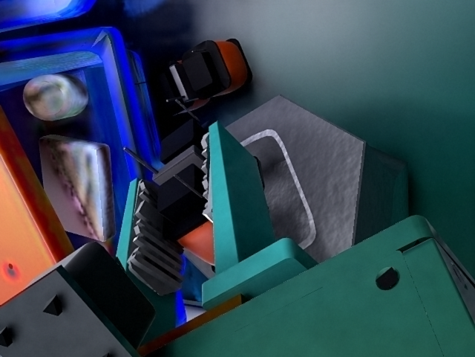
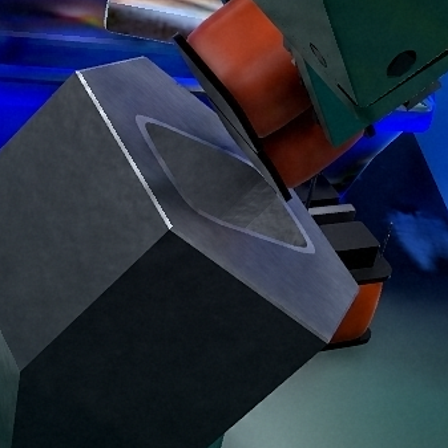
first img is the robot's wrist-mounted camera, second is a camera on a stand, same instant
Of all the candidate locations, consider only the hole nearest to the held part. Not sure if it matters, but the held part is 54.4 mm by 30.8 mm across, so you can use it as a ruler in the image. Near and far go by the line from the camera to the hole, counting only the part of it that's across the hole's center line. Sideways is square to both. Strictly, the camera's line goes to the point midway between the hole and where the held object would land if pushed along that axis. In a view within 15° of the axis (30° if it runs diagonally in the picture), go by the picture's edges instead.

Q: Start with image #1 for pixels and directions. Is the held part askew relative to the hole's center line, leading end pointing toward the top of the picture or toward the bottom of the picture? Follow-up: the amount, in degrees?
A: down, 7.6°

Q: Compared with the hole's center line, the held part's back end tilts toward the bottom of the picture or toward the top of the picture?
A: up

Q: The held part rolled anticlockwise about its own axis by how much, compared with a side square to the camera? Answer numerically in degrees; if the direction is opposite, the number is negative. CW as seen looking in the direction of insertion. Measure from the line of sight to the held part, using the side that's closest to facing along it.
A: -30.9

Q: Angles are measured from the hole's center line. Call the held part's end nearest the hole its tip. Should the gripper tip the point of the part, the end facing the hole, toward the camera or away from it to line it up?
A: Away from it

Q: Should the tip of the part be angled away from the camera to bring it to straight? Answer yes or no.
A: yes

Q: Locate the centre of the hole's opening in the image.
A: (262, 196)

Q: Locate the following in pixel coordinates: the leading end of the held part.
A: (238, 213)

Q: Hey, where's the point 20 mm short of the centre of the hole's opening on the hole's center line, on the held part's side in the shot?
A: (240, 182)

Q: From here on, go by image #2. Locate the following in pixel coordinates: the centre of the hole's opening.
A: (229, 187)

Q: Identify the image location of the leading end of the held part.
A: (231, 124)

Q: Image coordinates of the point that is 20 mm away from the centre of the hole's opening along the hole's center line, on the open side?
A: (285, 134)

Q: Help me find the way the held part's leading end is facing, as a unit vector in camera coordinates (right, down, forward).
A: [-0.80, 0.60, -0.04]

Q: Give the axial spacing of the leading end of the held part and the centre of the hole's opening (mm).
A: 12.4 mm

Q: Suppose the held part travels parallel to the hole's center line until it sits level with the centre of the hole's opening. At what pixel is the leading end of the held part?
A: (197, 157)

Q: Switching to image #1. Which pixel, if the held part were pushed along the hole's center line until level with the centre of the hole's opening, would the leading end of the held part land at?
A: (252, 220)
